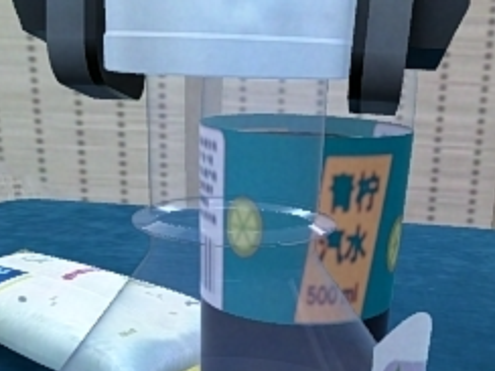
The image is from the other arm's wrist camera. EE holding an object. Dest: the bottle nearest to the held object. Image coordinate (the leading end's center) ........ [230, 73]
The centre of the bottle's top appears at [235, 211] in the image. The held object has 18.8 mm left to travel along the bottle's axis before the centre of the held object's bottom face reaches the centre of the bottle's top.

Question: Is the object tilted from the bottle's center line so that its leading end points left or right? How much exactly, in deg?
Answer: 0°
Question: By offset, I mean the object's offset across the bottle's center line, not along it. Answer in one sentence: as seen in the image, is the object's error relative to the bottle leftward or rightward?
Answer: Its error is leftward.
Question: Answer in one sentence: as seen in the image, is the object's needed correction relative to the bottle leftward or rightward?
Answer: Its needed correction is rightward.
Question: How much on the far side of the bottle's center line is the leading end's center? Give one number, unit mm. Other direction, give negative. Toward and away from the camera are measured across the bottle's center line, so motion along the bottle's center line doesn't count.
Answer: -2.2
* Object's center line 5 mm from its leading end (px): [231, 32]
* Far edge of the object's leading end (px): [231, 70]
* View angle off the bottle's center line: 78°
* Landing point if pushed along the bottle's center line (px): [227, 214]
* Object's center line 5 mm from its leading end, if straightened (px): [231, 32]
